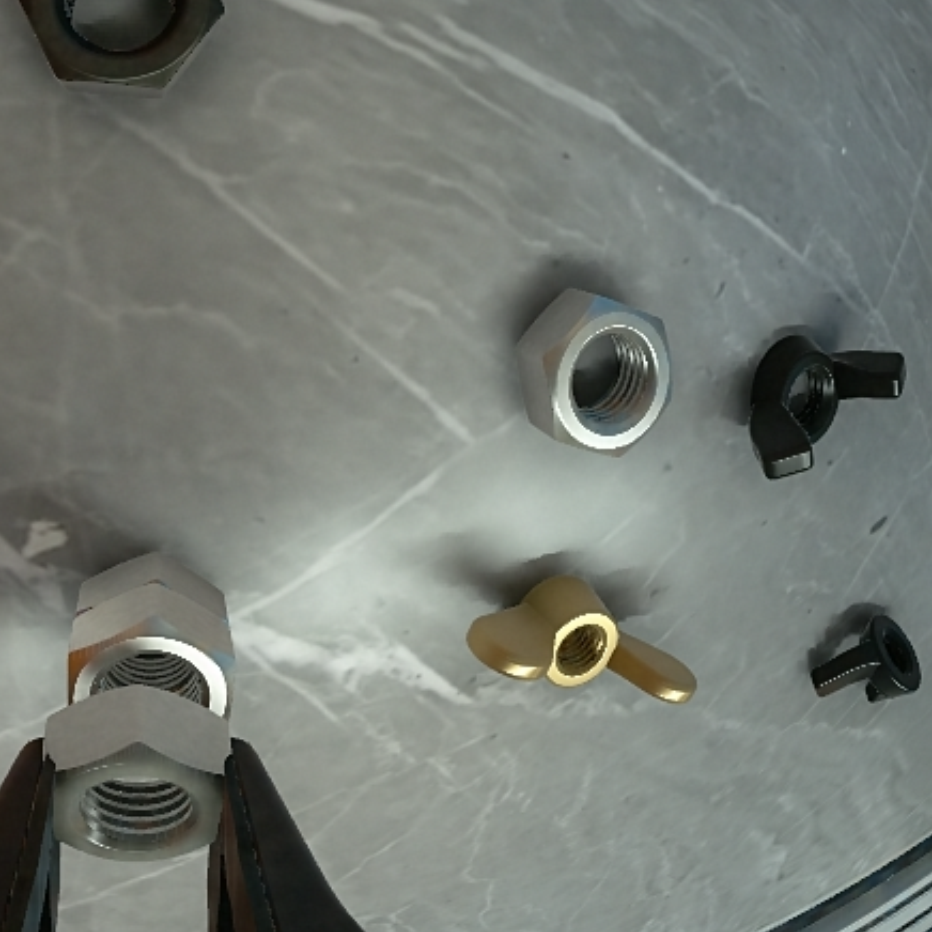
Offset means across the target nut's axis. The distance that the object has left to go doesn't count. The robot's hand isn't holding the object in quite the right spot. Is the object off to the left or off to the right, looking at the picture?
It's off to the left.
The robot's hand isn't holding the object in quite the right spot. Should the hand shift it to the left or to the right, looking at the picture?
It should shift it to the right.
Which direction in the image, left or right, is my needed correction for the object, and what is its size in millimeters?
Right, 2 mm
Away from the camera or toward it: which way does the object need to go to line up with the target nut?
toward
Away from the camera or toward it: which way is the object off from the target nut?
away
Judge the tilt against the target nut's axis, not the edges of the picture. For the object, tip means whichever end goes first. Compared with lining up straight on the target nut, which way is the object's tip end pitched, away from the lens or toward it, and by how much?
Toward the lens, 10.8°
